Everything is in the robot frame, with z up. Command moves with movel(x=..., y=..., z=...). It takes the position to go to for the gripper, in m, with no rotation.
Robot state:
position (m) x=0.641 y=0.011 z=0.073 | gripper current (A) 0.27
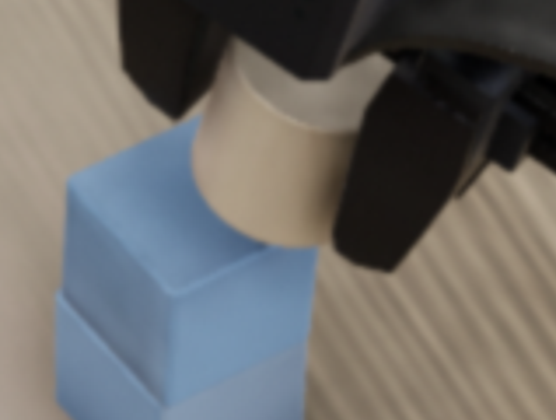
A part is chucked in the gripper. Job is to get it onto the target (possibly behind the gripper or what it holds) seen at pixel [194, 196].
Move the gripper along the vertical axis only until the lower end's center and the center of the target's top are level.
movel(x=0.641, y=0.011, z=0.061)
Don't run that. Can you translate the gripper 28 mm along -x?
movel(x=0.613, y=0.011, z=0.073)
